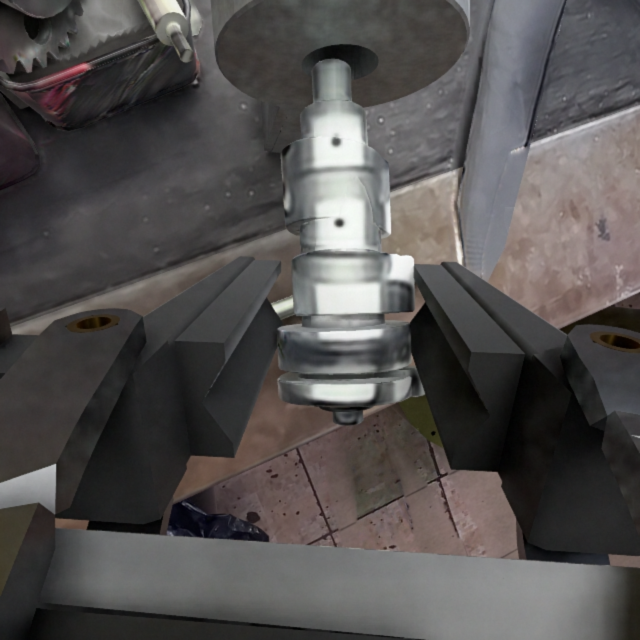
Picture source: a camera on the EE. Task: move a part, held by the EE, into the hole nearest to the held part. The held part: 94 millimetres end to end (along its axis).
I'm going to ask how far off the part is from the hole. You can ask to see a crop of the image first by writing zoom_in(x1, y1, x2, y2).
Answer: zoom_in(150, 0, 520, 370)
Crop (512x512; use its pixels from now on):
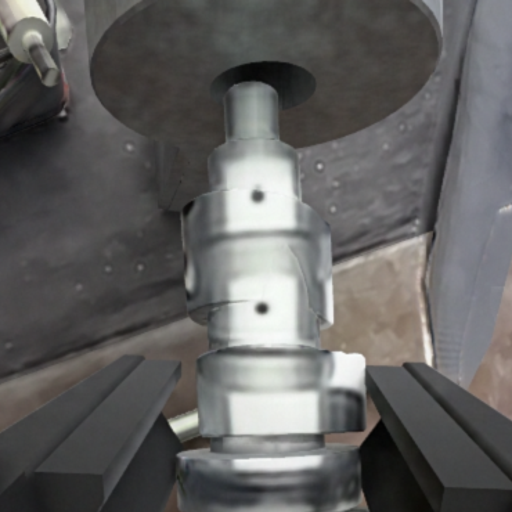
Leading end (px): [250, 95]
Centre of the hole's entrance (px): [263, 89]
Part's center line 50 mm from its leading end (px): [260, 367]
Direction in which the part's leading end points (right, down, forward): [-0.04, -1.00, -0.07]
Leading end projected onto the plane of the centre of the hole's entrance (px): [250, 92]
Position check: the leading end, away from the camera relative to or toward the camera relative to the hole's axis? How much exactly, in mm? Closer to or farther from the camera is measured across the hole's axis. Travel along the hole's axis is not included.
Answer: Away, 0.7 mm
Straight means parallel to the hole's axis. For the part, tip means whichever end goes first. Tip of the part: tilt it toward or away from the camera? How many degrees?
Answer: Toward, 4.4°
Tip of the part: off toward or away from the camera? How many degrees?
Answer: Away, 4.4°
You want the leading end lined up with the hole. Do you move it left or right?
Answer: Right
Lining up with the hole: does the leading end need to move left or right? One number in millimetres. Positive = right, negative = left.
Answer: 2.3
